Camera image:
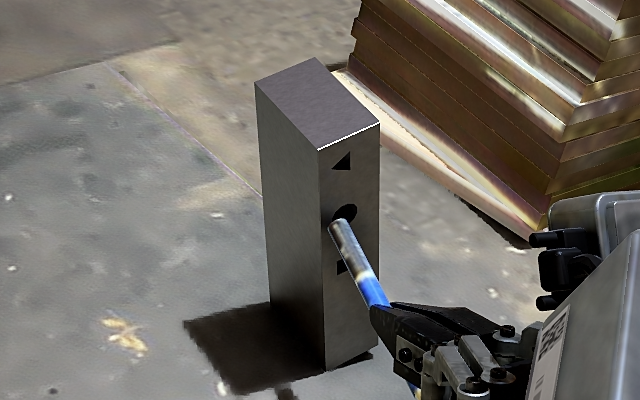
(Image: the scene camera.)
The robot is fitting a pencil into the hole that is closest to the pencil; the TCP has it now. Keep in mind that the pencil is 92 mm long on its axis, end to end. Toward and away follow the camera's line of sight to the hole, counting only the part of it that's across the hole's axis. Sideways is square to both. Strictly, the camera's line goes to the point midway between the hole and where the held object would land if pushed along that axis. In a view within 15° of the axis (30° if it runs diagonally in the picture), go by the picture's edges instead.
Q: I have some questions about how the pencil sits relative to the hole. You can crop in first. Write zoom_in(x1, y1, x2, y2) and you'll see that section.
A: zoom_in(300, 190, 420, 310)
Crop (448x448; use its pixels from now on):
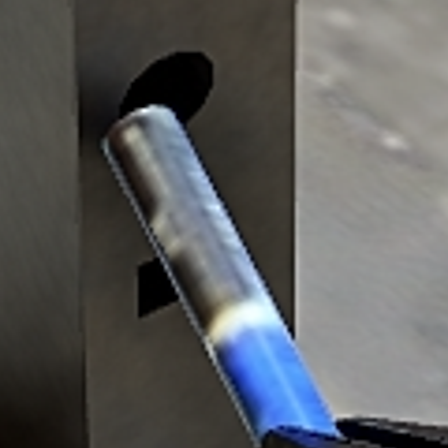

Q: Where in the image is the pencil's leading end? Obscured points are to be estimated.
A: [138, 130]

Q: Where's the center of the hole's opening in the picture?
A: [166, 96]

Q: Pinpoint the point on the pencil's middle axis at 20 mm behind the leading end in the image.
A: [215, 278]

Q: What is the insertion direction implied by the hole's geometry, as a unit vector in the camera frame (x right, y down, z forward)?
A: [-0.53, -0.59, 0.61]

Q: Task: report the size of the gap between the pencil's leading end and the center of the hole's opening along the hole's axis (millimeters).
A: 2

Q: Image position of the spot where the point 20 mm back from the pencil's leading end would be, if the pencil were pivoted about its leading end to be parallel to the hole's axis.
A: [241, 244]

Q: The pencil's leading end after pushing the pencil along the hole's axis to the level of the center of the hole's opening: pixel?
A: [130, 121]

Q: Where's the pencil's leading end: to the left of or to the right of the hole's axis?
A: Left

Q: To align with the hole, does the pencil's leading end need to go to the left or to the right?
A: Right

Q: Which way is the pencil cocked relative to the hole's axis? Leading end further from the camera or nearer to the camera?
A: Nearer

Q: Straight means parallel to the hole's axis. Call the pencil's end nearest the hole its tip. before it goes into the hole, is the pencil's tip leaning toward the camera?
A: yes

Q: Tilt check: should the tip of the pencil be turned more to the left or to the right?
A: left

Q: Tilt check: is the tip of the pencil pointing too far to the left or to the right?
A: right
